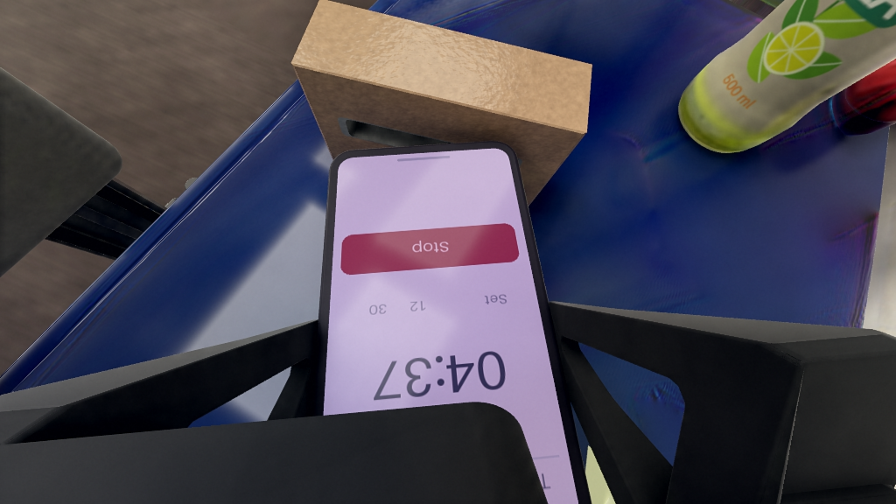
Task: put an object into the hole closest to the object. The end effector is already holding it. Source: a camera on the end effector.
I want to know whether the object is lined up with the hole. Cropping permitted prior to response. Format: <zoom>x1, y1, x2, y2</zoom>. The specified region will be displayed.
<zoom>100, 0, 590, 490</zoom>
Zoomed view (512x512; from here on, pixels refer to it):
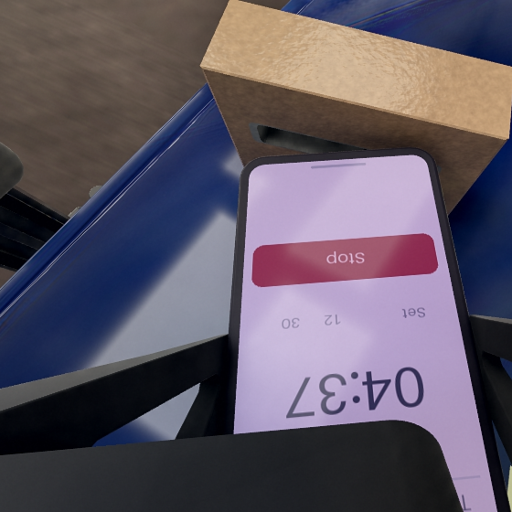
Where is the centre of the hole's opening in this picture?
[345, 153]
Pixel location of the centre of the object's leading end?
[338, 156]
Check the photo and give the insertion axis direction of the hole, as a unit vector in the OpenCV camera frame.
[0.19, -0.93, 0.30]
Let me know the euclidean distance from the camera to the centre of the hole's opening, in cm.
16.7 cm
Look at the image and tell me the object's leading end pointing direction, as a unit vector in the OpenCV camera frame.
[-0.09, -0.91, 0.40]
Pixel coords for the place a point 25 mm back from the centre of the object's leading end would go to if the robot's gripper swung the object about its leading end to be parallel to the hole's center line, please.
[324, 209]
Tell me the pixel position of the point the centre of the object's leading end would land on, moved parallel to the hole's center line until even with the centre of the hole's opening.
[344, 132]
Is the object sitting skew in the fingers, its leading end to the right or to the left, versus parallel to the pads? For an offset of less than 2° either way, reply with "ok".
ok
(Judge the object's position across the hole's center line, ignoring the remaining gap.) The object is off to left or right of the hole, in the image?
Left
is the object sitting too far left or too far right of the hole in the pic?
too far left
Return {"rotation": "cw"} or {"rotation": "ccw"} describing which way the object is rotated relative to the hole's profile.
{"rotation": "ccw"}
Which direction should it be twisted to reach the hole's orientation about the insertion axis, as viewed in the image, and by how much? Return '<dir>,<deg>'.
clockwise,6
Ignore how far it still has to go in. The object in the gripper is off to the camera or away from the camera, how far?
To the camera, 14.3 mm.
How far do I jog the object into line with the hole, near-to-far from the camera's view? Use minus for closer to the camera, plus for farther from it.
+14.3 mm
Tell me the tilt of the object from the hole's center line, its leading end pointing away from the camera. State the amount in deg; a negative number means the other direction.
9
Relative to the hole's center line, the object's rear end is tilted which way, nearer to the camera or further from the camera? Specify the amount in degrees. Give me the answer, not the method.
9° nearer
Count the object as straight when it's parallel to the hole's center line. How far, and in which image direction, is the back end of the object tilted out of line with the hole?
14° to the right
